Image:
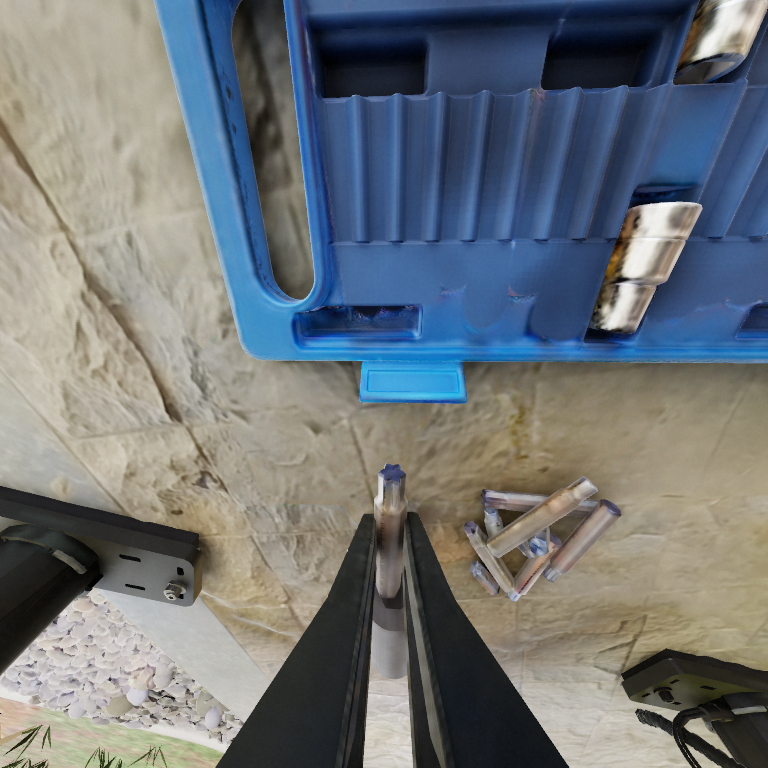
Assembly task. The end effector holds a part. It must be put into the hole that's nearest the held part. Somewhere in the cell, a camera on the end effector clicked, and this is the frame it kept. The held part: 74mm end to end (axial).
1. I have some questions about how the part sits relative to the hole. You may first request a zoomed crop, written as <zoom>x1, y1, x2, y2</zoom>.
<zoom>330, 510, 450, 630</zoom>
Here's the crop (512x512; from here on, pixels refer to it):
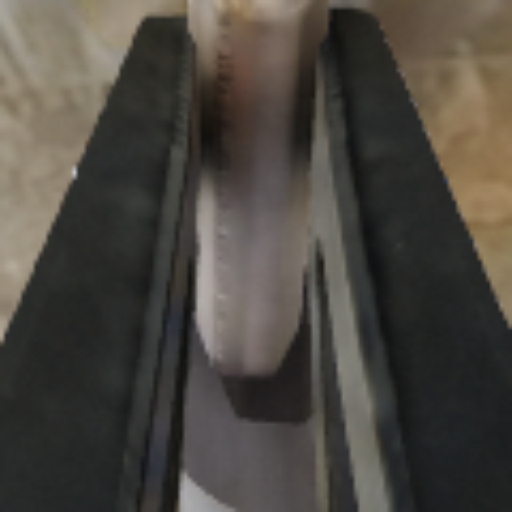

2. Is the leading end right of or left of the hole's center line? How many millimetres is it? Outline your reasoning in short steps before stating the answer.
Leading end at [246, 323], hole at [274, 349]
Gap along the axis ≈ 0.8 mm
Pushed straight in, it lands at [246, 327]
Its miss has a component of 27.5 px left
Scale that way ≈ 9.65 px/mm
Offset = 27.5 / 9.65 = 2.8 mm
Final answer: 2.8 mm left

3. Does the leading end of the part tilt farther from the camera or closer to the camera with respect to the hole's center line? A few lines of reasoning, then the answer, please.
If it were straight, the part would be seen about 27° from end-on
It's seen about 21° from end-on
Its tail end leans 27 - 21 = 6° closer to the camera, so its leading end points farther from the camera
Final answer: Farther

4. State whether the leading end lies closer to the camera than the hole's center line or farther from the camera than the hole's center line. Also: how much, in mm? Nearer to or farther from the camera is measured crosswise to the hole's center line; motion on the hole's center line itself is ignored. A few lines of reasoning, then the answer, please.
Leading end at [246, 323], hole at [274, 349]
Gap along the axis ≈ 0.8 mm
Pushed straight in, it lands at [246, 327]
Its miss has a component of 20.7 px farther from the camera
Scale that way ≈ 11.13 px/mm
Offset = 20.7 / 11.13 = 1.9 mm
Final answer: 1.9 mm farther
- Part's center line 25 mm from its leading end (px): [251, 201]
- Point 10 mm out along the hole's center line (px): [274, 292]
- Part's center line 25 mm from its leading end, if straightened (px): [246, 171]
